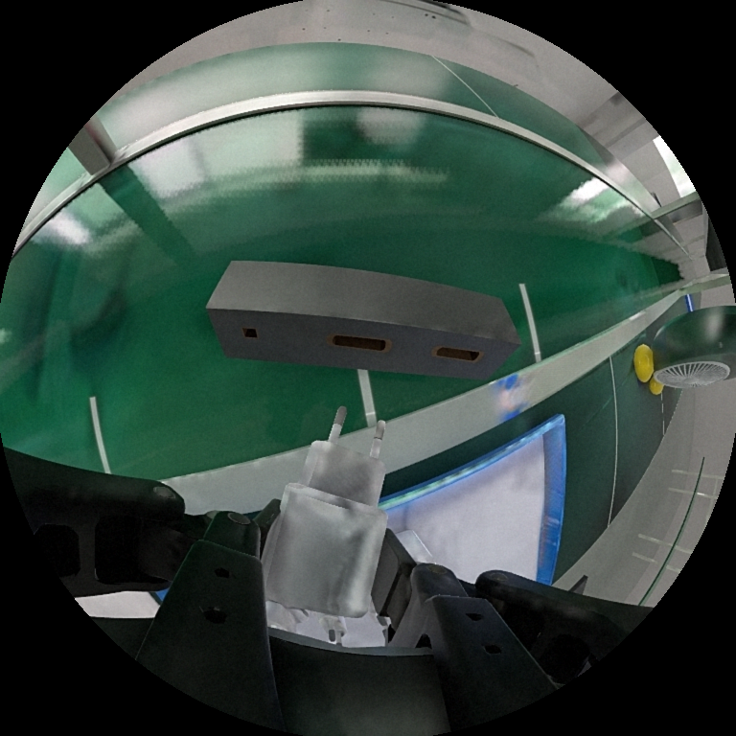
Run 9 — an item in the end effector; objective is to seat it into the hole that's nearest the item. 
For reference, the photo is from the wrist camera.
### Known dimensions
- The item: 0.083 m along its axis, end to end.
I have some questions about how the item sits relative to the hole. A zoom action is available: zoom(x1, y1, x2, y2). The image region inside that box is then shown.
zoom(160, 280, 540, 660)
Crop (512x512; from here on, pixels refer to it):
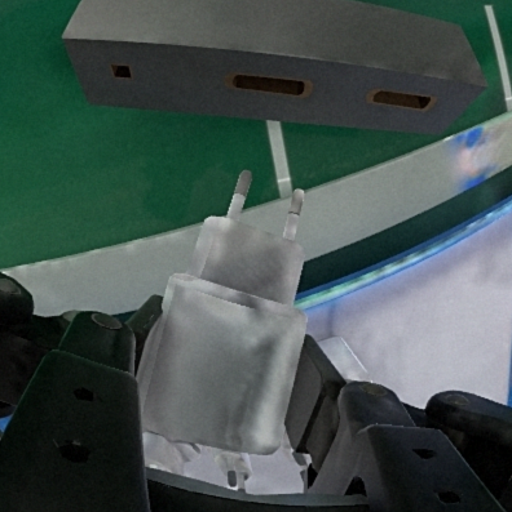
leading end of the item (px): (274,180)
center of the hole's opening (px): (269,84)
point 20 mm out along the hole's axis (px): (269,131)
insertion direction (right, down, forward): [-0.02, -0.84, 0.54]
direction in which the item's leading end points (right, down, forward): [0.24, -0.79, 0.56]
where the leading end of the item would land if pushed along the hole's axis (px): (273,95)

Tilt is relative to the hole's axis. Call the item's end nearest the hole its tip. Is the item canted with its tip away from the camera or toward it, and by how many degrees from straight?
Tip away from the camera, 2°

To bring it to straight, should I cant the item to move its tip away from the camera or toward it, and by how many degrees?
Tip toward the camera, 2°

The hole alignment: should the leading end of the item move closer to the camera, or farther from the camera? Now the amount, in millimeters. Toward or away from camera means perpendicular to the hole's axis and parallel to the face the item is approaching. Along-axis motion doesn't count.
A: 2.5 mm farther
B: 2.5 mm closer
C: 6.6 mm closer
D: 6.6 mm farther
C

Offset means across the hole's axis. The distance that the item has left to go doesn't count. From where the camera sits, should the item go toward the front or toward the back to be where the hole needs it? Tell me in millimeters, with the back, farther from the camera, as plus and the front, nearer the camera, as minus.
-6.6 mm

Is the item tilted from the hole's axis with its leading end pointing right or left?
right
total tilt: 15°
